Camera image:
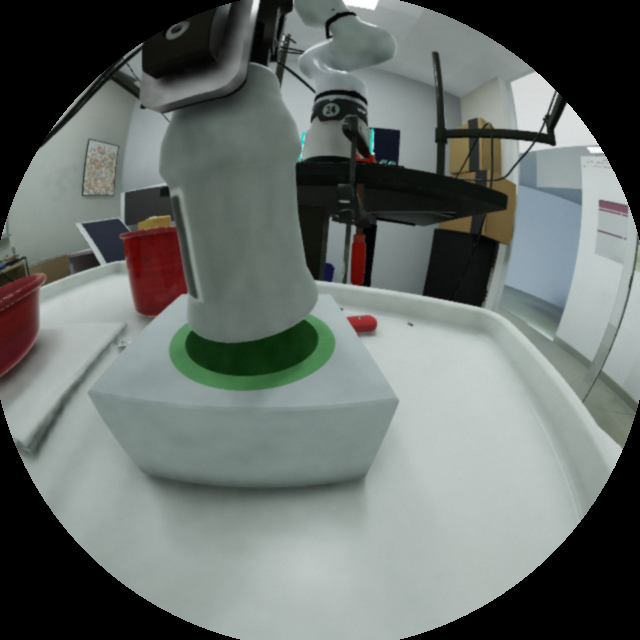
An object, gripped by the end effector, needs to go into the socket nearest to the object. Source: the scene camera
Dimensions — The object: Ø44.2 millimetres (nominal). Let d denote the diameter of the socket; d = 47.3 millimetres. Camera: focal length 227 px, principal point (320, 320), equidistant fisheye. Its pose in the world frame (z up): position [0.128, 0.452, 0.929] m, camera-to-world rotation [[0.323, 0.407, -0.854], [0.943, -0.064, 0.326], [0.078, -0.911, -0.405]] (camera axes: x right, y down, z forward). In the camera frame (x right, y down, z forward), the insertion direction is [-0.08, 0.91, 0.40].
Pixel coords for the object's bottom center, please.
(251, 300)

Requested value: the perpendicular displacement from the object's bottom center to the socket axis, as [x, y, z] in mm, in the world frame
[0.2, -0.7, 0.0]

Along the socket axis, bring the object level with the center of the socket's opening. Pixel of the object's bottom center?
(253, 333)

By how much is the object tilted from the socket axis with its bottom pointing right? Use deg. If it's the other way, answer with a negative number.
9

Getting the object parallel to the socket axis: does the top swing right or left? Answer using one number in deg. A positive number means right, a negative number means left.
9

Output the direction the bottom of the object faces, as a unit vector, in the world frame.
[-0.14, 0.16, -0.98]

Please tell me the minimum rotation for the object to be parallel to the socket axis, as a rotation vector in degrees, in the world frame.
[-10, -8, 0]

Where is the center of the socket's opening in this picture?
(251, 334)

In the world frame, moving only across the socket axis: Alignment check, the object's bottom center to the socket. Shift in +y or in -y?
-y

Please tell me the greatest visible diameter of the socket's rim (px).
133 px

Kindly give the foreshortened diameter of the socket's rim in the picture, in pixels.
66 px

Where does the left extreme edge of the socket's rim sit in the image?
(186, 337)

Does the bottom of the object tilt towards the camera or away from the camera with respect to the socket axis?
Away

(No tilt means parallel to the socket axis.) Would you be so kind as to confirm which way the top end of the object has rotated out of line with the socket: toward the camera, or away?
Toward

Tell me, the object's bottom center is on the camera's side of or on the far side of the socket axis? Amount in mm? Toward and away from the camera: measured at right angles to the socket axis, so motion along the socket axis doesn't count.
Far side, 0.2 mm

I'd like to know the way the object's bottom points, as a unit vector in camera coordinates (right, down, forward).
[0.03, 0.82, 0.57]

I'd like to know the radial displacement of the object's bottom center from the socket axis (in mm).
0.7 mm
